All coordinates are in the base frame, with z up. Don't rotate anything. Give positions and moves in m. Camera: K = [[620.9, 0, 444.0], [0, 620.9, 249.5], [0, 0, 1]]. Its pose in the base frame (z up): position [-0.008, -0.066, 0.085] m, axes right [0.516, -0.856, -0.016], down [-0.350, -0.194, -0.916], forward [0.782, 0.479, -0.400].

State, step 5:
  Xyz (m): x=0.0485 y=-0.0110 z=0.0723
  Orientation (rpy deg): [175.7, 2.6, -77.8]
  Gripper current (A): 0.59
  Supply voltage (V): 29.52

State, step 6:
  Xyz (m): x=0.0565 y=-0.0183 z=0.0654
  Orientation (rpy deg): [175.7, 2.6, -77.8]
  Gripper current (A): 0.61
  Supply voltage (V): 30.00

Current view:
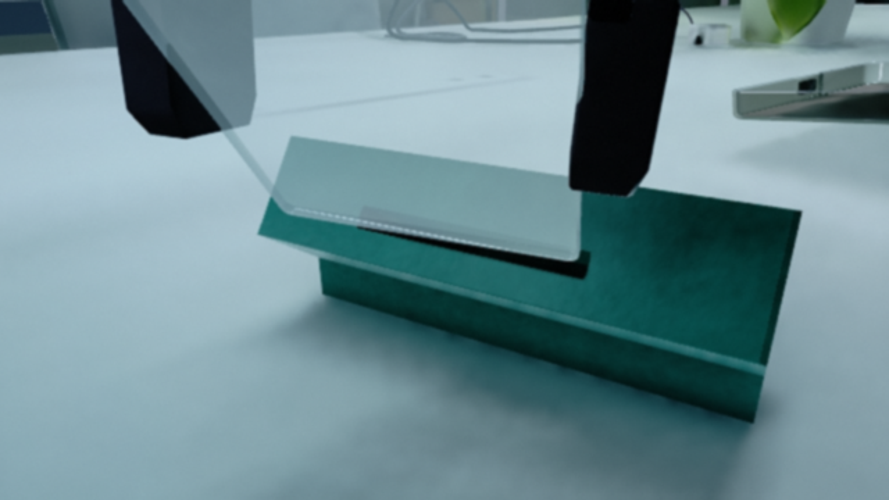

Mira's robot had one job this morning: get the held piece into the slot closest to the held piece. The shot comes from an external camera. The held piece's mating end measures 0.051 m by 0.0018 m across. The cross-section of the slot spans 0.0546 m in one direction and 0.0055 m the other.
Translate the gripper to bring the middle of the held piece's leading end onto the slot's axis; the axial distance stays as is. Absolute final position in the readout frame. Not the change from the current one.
x=0.0594 y=-0.0111 z=0.0695
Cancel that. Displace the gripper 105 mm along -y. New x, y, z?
x=0.0565 y=-0.1233 z=0.0654
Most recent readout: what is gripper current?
0.61 A
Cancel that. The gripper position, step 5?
x=0.0485 y=-0.0110 z=0.0723
